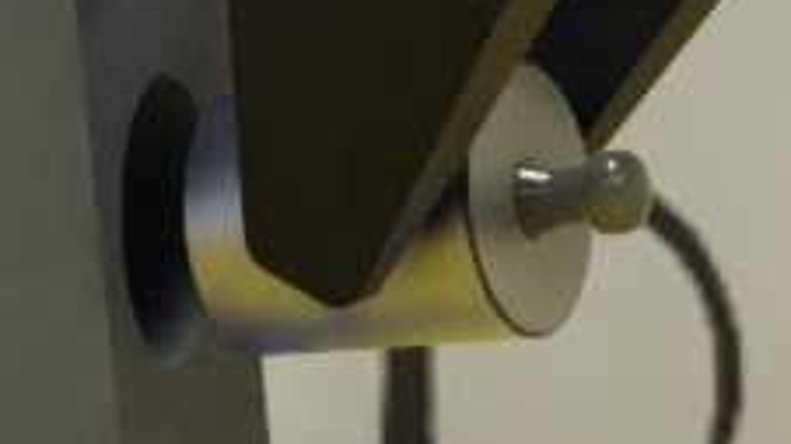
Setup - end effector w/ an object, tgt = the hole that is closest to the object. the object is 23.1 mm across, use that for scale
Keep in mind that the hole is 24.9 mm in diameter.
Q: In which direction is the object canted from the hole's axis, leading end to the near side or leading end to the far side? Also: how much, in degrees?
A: 11° to the far side
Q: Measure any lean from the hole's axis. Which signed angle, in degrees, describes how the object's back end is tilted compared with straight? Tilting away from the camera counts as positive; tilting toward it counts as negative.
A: -11°
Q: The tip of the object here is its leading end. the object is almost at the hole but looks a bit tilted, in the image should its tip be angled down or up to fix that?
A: its tip should be angled up.
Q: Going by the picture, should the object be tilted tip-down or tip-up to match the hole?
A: tip-up
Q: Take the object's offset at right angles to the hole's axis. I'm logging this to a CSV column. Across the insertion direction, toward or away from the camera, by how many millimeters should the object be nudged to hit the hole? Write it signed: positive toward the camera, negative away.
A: -1.5
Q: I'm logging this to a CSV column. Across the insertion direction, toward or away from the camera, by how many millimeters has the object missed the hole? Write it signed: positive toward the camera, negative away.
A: 1.5
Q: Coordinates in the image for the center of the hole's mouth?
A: (168, 219)
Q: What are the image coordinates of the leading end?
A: (249, 220)
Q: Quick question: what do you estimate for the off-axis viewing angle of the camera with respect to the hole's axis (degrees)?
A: 71
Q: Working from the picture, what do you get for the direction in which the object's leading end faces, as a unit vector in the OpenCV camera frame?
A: [-0.86, 0.07, 0.50]
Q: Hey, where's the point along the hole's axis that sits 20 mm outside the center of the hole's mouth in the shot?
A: (393, 215)
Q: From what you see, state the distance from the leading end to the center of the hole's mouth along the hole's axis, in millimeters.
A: 7.7
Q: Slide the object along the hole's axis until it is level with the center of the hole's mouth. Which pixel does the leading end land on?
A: (163, 222)
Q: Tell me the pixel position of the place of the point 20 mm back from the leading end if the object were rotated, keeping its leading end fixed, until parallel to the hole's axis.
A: (476, 216)
